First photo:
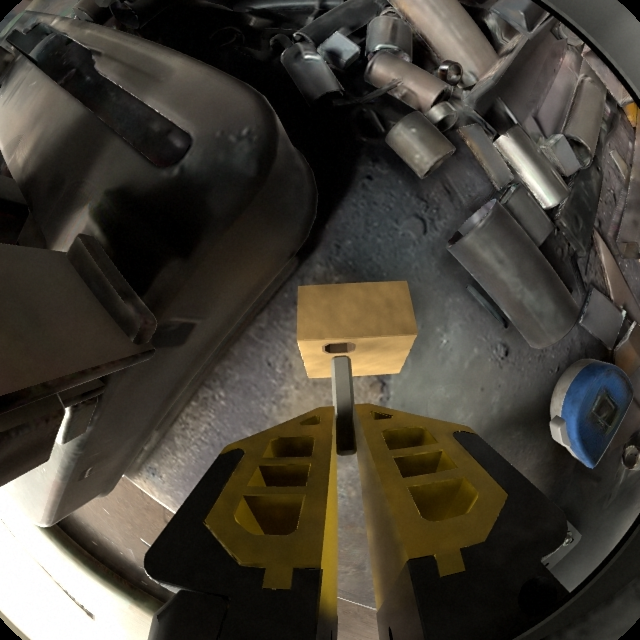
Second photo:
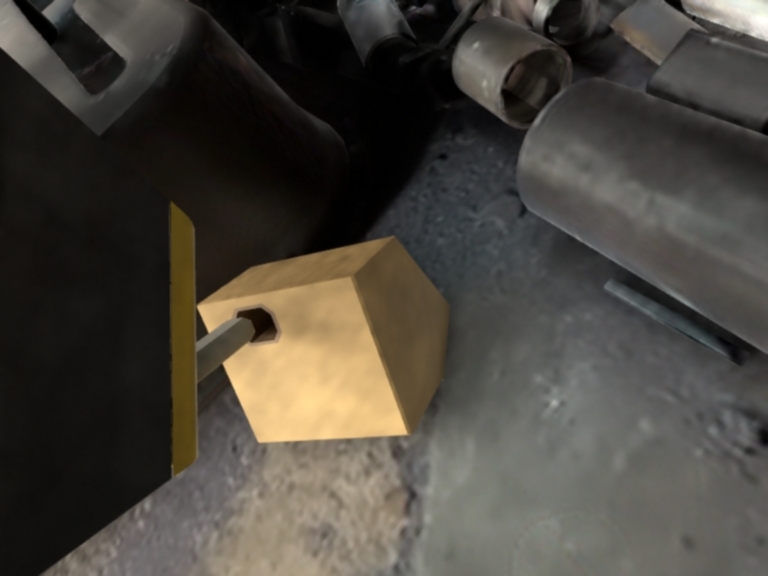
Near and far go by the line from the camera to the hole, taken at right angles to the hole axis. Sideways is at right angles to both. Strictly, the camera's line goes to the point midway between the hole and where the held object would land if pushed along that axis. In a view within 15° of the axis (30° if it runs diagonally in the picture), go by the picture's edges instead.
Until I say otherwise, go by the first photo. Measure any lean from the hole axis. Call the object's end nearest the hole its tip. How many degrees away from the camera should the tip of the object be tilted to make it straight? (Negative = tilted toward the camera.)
-2°
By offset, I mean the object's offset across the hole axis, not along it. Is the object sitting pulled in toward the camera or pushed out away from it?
Pulled in toward the camera, 2.0 mm.
